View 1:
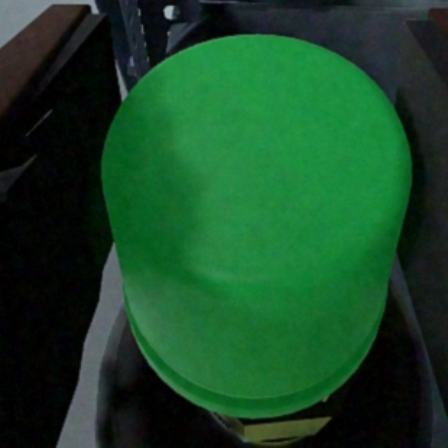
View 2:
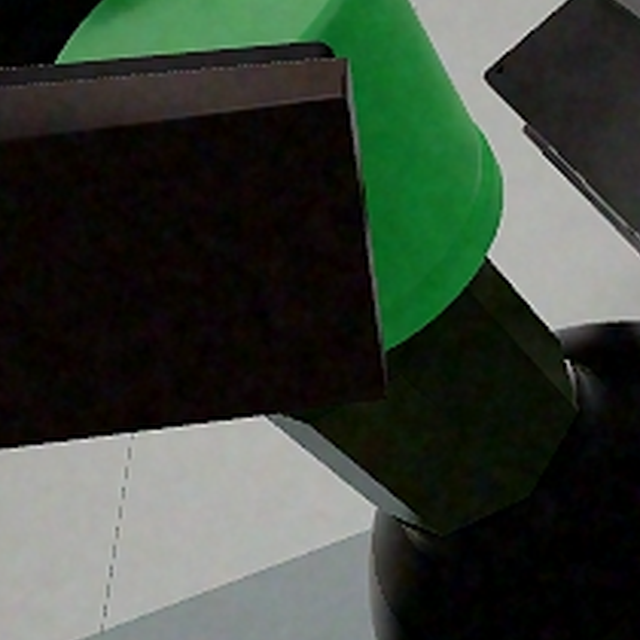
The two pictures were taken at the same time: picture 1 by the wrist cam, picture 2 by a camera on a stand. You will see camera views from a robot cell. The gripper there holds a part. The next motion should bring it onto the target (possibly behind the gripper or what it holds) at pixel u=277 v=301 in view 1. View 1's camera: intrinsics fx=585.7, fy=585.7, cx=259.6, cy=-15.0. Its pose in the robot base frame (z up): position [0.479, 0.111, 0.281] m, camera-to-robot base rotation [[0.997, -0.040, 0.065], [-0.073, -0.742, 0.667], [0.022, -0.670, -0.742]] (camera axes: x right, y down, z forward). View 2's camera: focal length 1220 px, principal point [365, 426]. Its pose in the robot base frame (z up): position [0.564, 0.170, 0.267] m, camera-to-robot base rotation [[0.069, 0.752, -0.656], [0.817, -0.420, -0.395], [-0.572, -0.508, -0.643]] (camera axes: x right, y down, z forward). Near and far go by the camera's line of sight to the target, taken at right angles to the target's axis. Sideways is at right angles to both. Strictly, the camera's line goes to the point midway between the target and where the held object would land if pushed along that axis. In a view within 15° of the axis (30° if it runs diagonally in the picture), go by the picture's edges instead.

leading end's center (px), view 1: [255, 266]
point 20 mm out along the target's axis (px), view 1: [286, 244]
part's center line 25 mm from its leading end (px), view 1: [257, 133]
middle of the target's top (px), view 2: [345, 305]
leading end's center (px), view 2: [343, 244]
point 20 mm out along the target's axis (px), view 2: [199, 161]
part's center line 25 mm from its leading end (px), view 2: [196, 15]
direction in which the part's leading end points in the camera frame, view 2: [0.42, 0.57, 0.70]
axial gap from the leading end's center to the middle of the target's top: 4.1 mm
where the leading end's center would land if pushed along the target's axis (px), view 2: [370, 271]
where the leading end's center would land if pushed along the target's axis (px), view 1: [254, 276]
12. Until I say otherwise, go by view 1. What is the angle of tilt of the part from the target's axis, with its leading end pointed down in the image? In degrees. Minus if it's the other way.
10
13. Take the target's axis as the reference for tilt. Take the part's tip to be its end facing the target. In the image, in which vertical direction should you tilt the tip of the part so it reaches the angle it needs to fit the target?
Up
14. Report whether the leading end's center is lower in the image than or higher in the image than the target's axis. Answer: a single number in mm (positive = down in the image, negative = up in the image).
-2.7
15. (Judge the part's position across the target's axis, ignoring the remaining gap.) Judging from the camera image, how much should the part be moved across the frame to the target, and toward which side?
2.7 mm toward the right
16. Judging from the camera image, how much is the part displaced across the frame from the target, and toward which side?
2.7 mm toward the left
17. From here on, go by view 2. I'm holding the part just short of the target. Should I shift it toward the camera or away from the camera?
I should shift it toward the camera.
